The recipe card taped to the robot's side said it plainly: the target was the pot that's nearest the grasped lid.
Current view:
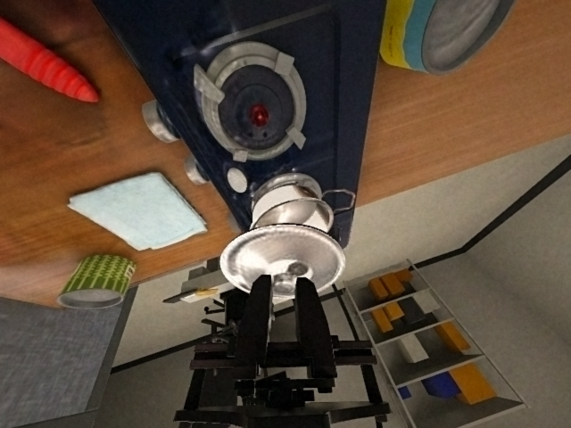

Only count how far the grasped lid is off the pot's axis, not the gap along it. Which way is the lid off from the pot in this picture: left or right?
left
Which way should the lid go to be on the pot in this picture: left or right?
right
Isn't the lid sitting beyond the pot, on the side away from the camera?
No
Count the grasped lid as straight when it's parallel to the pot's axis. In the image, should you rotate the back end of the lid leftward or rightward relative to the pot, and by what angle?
Rightward, 12°
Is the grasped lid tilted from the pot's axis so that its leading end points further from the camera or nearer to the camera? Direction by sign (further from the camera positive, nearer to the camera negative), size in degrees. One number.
10
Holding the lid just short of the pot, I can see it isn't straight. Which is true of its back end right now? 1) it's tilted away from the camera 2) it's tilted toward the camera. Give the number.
2
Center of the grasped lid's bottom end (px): [283, 268]
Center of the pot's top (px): [292, 232]
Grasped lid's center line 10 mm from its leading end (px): [283, 279]
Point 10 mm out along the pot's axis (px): [295, 239]
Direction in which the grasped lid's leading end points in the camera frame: [-0.02, -0.62, 0.78]
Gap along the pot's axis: 45.7 mm
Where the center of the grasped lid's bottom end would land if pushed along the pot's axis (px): [272, 224]
